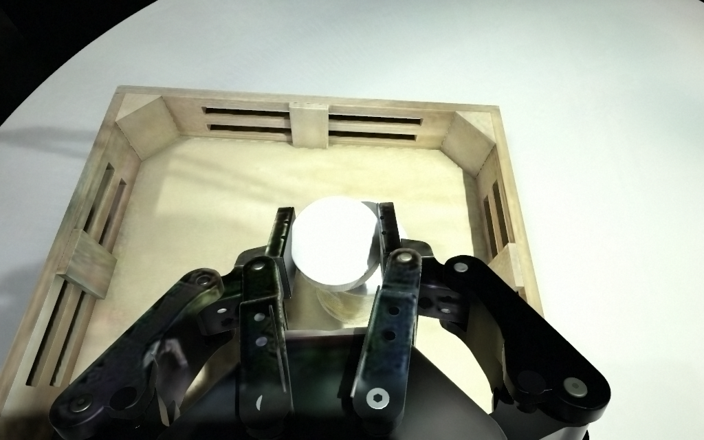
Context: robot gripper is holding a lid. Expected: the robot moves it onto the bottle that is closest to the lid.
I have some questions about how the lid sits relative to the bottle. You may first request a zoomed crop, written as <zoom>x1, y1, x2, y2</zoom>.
<zoom>190, 160, 420, 390</zoom>
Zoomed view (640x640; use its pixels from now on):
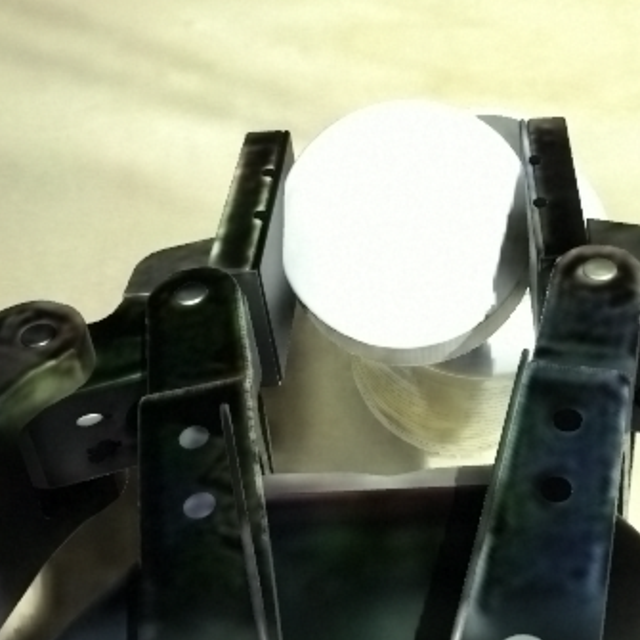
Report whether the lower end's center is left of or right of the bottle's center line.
Left
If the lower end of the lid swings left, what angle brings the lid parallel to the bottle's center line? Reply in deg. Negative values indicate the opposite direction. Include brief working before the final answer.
Lower end at [410, 241]
10 mm back along its center line: [405, 220]
If it were straight, that would be at [412, 213]
The difference has a component of 5.6 px left
At about 6.6 px/mm, that's 5.6 / 6.6 = 0.8 mm
Its tail end leans asin(0.8 / 10) = 5° that way, so its lower end points right
Answer: 5
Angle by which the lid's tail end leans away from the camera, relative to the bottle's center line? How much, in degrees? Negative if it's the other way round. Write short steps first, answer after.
Lower end at [410, 241]
10 mm back along its center line: [405, 220]
If it were straight, that would be at [412, 213]
The difference has a component of 7.7 px towards the camera
At about 5.97 px/mm, that's 7.7 / 5.97 = 1.3 mm
Its tail end leans asin(1.3 / 10) = 7° that way, so its lower end points away from the camera
Answer: -7
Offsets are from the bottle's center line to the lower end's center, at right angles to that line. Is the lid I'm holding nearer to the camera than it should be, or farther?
It's nearer than it should be.
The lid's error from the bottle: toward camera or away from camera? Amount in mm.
Toward camera, 23.7 mm.
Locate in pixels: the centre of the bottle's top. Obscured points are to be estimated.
[492, 185]
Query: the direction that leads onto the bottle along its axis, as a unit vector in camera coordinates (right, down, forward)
[-0.06, 0.48, 0.88]
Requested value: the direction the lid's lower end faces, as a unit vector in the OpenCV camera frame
[0.05, 0.37, 0.93]
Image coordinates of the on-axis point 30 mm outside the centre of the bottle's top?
[508, 100]
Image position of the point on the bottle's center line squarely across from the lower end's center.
[503, 124]
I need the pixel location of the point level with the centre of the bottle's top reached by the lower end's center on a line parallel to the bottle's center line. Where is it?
[407, 293]
